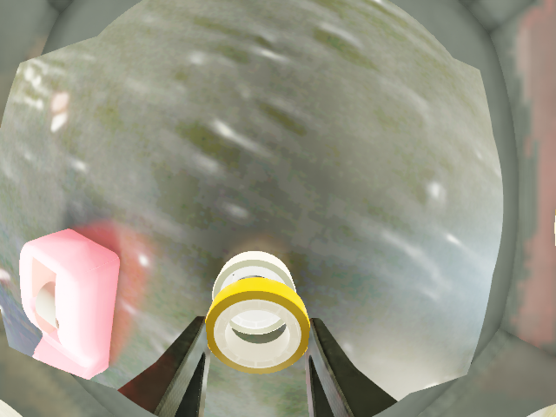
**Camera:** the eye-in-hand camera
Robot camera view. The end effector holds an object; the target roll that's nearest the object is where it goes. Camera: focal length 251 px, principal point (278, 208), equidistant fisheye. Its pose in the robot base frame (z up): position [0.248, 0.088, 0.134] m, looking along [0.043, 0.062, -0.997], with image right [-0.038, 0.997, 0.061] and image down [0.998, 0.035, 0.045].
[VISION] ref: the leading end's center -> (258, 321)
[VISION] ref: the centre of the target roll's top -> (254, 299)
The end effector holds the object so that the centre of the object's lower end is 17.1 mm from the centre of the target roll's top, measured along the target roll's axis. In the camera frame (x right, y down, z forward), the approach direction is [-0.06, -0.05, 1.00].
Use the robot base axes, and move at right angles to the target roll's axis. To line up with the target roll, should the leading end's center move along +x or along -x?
-x

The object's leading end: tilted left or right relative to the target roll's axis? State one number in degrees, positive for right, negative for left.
+1

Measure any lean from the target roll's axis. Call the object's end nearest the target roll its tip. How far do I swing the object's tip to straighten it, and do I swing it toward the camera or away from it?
4°, away from the camera

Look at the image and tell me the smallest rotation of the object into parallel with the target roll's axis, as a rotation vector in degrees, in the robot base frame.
[-1, -4, 0]

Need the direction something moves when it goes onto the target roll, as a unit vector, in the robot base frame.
[0.00, 0.00, -1.00]

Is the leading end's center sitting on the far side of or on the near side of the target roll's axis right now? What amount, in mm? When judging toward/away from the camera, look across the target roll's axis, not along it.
3.2 mm to the far side

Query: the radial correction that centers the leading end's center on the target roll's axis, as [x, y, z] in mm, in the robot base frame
[-3.3, -2.2, 0.0]
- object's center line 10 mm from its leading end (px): (257, 334)
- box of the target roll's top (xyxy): [212, 258, 296, 334]
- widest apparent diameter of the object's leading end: 97 px
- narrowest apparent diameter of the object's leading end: 80 px
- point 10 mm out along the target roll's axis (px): (253, 307)
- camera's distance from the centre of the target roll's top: 12.7 cm
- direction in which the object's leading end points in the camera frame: [-0.04, -0.11, 0.99]
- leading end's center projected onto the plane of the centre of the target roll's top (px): (258, 305)
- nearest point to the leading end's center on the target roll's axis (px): (253, 314)
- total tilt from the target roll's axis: 4°
